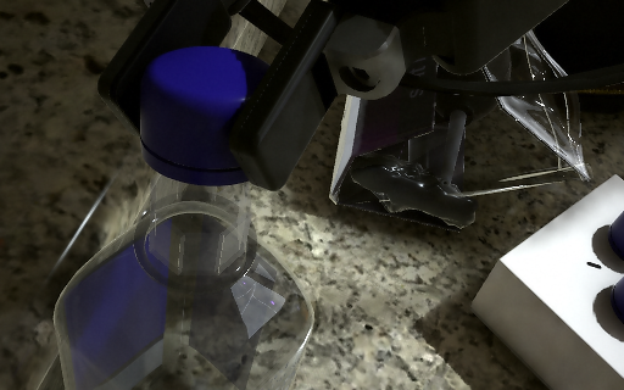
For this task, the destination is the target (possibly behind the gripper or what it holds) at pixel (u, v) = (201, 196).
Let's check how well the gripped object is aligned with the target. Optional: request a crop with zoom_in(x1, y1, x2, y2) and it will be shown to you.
zoom_in(100, 20, 360, 280)
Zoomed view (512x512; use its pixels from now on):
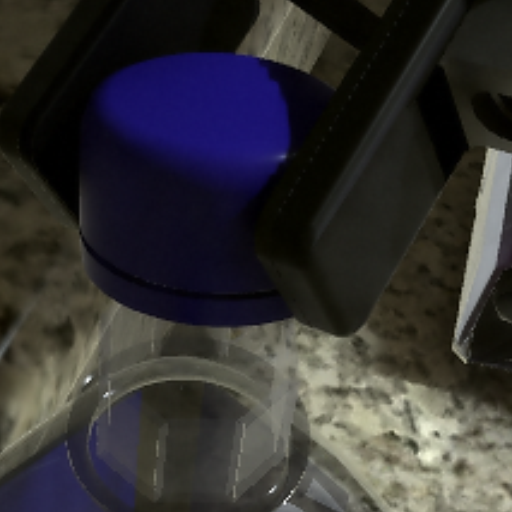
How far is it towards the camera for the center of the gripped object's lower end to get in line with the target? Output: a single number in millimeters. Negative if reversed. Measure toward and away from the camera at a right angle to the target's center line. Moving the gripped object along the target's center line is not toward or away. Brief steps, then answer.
Leading end at x=217, y=255, target at x=200, y=347
Gap along the axis ≈ 14.0 mm
Pushed straight on, it lands at x=208, y=330
Its miss has a component of 18.0 px further from the camera
Scale that way ≈ 6.38 px/mm
Offset = 18.0 / 6.38 = 2.8 mm
=> 2.8
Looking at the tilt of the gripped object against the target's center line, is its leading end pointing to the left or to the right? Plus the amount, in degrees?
Right, 4°
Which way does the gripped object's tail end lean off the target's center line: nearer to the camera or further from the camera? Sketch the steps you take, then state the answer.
If it were straight, the gripped object would be seen about 42° from end-on
It's seen about 60° from end-on
Its tail end leans 60 - 42 = 18° further from the camera, so its leading end points nearer to the camera
=> Further
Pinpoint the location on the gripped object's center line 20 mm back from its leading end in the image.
x=223, y=96
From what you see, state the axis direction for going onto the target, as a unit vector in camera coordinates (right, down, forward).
[-0.18, 0.62, 0.77]
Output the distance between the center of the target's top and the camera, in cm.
18.2 cm
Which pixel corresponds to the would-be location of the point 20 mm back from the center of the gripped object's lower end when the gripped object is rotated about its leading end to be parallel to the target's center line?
x=231, y=129
